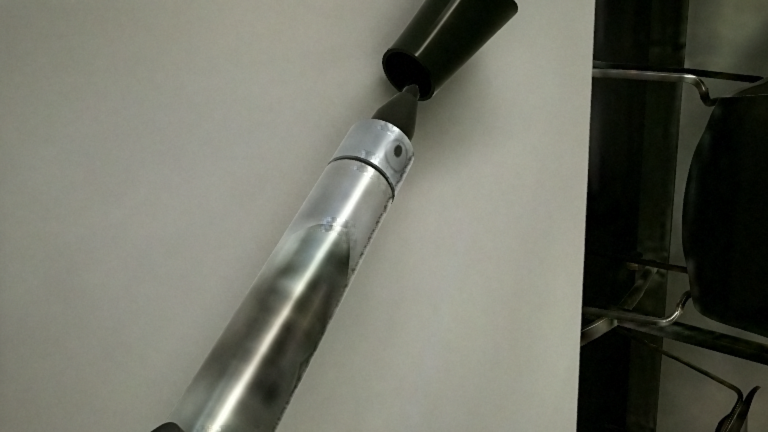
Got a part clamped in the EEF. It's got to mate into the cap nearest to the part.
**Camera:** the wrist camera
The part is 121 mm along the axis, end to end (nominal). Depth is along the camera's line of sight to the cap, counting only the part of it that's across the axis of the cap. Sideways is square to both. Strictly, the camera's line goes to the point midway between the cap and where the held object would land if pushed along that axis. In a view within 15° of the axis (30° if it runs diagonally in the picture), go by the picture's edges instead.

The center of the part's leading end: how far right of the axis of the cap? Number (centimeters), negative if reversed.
0.3

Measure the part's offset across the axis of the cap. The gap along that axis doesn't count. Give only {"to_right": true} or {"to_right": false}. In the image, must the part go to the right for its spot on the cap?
{"to_right": false}

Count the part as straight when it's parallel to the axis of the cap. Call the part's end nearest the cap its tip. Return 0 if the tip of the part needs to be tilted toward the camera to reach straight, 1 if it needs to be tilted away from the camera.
0

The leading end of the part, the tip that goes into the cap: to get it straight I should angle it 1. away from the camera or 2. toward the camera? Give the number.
2

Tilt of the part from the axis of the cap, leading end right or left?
Left

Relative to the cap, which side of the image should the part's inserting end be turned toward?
Right
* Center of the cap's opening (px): (408, 75)
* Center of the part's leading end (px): (415, 86)
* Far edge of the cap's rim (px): (397, 87)
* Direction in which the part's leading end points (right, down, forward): [0.35, -0.69, 0.63]
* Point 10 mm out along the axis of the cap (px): (384, 100)
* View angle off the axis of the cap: 54°
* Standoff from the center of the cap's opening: 0.1 cm
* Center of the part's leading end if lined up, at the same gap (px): (405, 78)
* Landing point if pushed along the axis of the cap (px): (418, 83)
